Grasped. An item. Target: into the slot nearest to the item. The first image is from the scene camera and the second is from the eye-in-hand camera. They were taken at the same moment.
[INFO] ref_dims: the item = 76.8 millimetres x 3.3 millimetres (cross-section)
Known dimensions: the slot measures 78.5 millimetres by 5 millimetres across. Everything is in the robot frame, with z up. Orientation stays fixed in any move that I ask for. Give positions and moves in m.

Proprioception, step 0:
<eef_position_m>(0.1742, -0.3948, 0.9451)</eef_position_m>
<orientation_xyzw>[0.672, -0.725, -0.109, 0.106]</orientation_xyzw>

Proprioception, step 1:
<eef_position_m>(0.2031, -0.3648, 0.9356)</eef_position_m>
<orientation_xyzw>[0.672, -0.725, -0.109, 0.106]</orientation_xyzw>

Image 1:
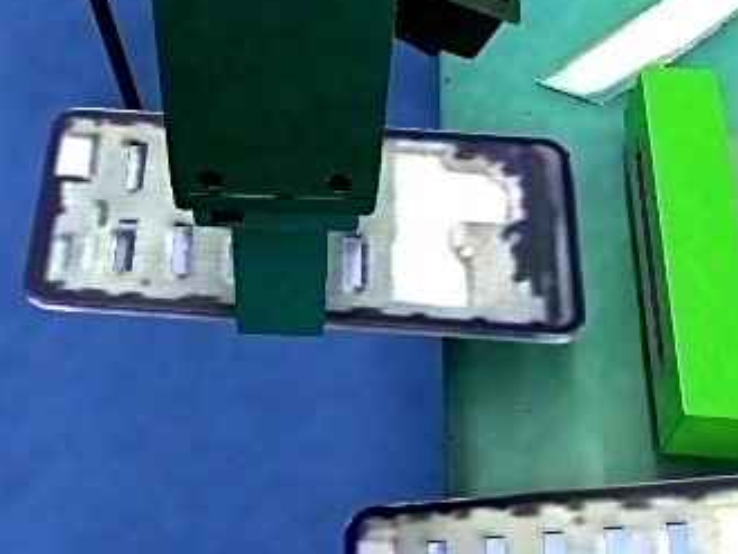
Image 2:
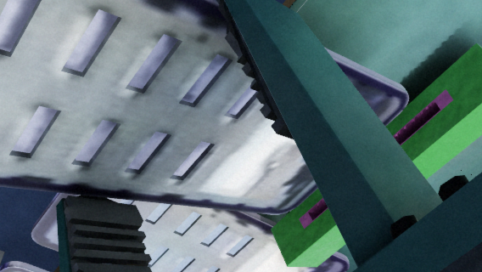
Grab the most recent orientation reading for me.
[0.672, -0.725, -0.109, 0.106]
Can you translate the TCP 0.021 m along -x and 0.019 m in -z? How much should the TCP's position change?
(-0.0210, 0.0000, -0.0190)
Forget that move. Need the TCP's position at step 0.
(0.1742, -0.3948, 0.9451)
